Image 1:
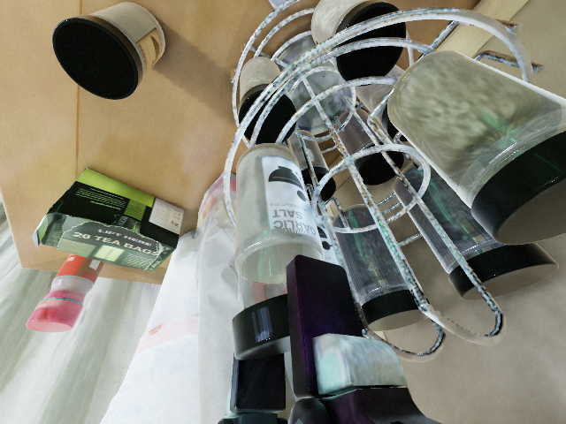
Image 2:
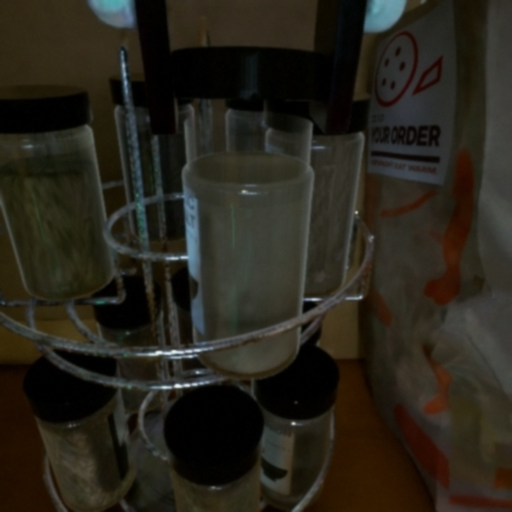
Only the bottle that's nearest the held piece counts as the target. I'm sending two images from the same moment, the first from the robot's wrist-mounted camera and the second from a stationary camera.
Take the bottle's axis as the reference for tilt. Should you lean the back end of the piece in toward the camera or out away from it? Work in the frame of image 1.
toward
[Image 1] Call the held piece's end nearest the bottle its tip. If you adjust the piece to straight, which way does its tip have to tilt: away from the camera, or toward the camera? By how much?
Away from the camera, 5 degrees
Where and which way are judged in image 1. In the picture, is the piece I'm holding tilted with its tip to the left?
Yes
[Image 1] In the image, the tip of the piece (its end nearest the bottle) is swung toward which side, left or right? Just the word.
left
